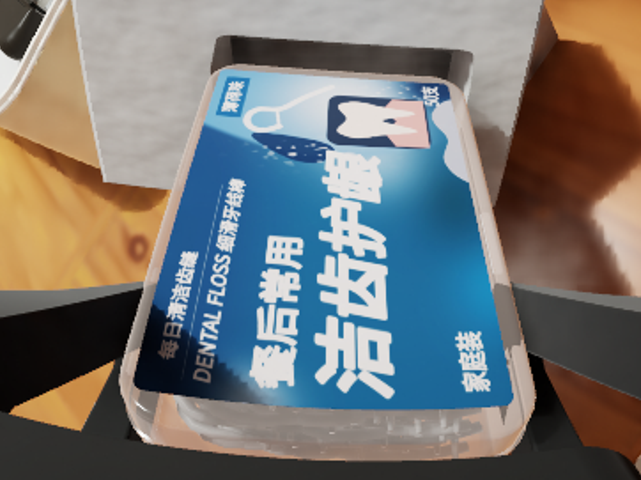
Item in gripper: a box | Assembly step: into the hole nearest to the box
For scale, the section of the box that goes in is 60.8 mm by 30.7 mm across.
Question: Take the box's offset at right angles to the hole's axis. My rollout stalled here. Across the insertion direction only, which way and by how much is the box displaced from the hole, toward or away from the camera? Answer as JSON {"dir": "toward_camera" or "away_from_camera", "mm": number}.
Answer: {"dir": "away_from_camera", "mm": 4.0}

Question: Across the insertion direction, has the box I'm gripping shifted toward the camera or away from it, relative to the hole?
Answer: It has shifted away from the camera.

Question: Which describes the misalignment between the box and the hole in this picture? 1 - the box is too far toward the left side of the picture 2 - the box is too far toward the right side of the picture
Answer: 1

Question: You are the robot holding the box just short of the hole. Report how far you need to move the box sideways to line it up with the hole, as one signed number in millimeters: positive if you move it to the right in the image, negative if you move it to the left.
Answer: +1.5 mm
